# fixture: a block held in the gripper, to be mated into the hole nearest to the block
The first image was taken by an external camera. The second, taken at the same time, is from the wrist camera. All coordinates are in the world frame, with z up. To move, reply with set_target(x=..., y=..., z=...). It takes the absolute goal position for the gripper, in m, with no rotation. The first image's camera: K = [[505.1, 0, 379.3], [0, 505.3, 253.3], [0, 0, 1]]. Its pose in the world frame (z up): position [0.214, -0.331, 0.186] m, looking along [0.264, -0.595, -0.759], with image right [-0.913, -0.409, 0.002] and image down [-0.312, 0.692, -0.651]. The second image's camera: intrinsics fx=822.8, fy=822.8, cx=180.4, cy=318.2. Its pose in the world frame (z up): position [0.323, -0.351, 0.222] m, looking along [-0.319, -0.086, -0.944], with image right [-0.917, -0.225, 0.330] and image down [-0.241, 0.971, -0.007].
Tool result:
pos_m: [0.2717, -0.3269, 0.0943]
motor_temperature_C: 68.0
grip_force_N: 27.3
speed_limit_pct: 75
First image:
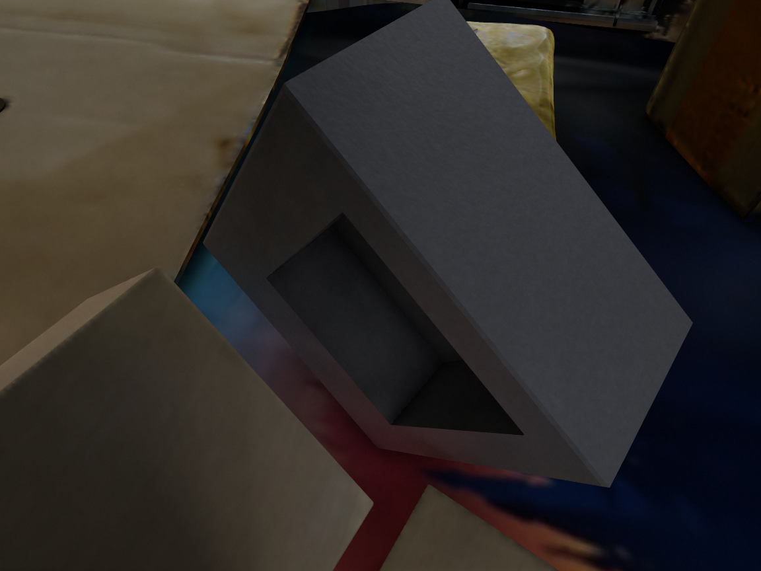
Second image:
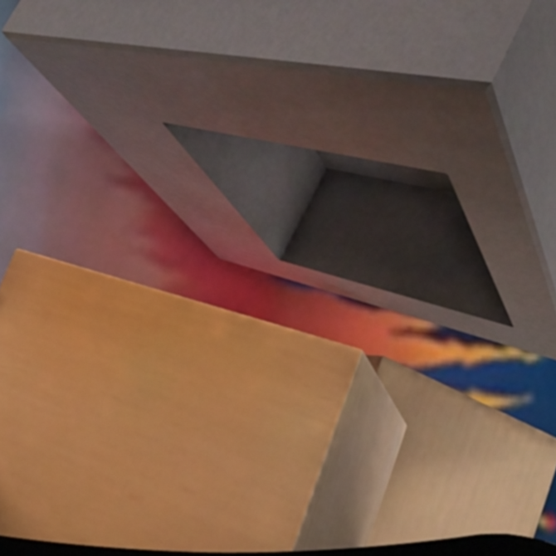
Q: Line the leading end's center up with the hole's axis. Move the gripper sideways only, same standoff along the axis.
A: set_target(x=0.2577, y=-0.3230, z=0.0830)
